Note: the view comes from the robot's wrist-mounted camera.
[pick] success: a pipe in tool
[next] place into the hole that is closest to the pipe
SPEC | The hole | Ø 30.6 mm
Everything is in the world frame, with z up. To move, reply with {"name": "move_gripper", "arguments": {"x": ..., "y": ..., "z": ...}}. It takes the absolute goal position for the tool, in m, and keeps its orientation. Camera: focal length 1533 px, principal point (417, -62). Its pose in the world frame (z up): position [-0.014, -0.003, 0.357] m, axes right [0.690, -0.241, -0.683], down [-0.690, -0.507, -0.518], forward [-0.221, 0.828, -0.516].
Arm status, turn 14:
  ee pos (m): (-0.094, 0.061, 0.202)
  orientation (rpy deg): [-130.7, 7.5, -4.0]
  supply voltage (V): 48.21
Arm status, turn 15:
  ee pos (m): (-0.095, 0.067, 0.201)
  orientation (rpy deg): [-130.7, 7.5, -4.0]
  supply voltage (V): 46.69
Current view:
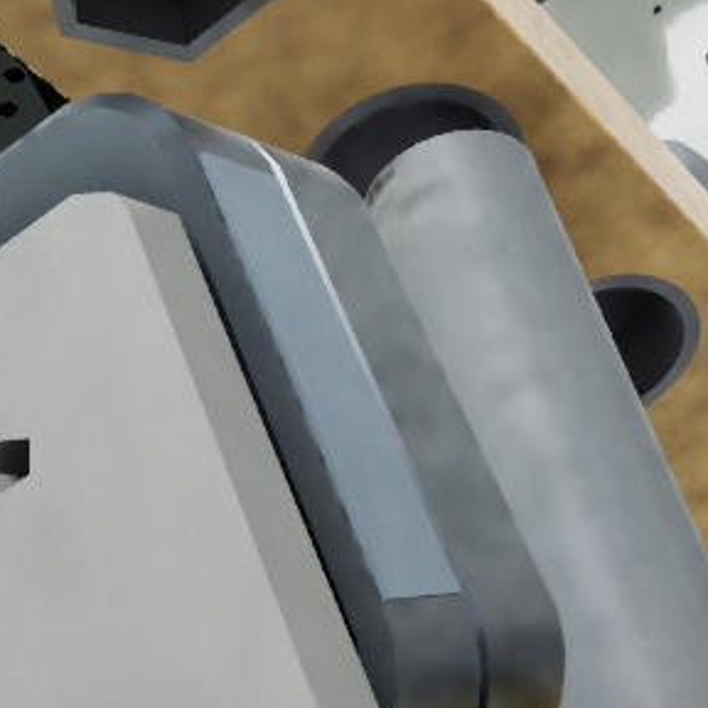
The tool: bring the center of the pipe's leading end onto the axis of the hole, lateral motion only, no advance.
{"name": "move_gripper", "arguments": {"x": -0.100, "y": 0.067, "z": 0.201}}
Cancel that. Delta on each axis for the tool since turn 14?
(-0.001, 0.006, -0.001)
